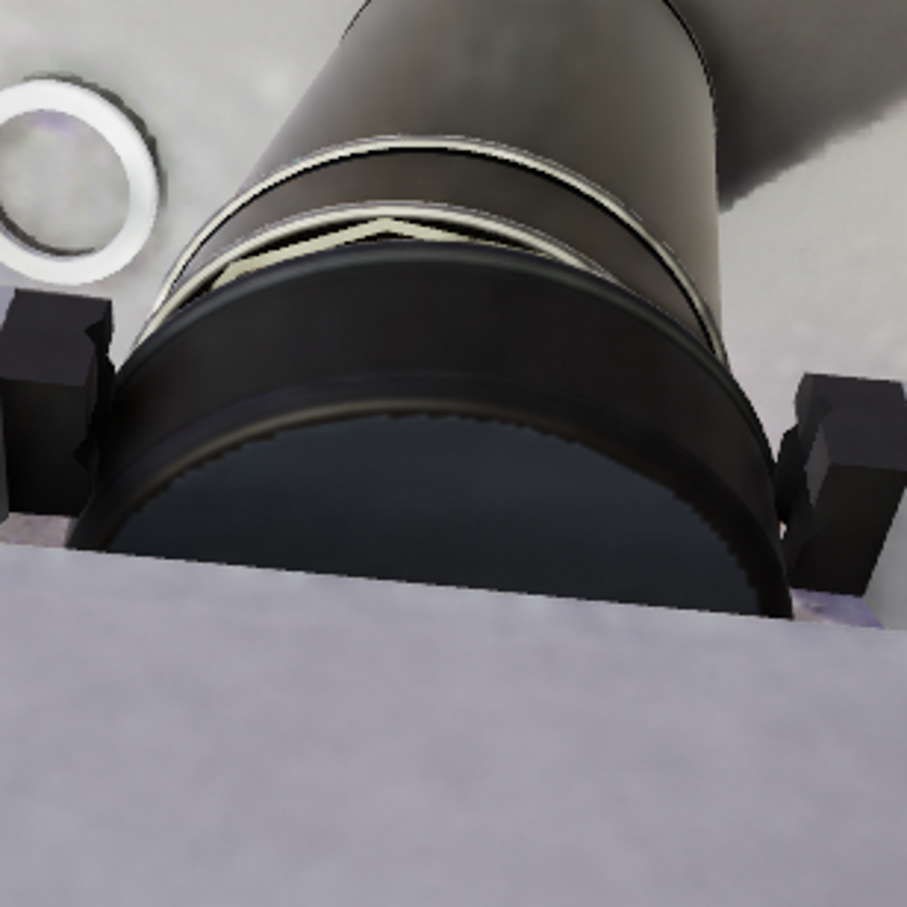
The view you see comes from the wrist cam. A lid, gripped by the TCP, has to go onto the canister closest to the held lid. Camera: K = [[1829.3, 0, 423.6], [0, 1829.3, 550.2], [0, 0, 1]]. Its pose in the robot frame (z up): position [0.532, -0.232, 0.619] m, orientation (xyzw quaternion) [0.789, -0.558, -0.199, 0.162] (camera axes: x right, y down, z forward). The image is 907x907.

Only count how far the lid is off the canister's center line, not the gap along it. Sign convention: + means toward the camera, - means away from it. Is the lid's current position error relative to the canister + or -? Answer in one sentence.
The error is +.

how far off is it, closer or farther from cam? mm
closer, 4.8 mm

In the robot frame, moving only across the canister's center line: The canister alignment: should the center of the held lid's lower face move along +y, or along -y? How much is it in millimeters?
+y, 2.5 mm

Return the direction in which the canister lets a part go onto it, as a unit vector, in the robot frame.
[0.00, 0.00, -1.00]

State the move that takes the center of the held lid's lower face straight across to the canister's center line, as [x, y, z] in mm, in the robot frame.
[-4.9, 2.5, 0.0]

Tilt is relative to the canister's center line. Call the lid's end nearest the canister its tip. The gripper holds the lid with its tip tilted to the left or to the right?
The tip is tilted to the left.

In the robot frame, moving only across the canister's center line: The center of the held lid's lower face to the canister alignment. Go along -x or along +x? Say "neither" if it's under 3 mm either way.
-x

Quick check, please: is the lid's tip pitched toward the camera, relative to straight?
Yes
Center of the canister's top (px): (408, 510)
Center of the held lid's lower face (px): (425, 532)
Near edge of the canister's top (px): (493, 215)
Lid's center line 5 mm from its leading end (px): (424, 561)
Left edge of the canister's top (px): (101, 420)
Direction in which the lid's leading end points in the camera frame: [0.02, -0.69, 0.73]
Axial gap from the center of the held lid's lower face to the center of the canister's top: 12.8 mm
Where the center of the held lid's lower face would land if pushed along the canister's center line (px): (439, 484)
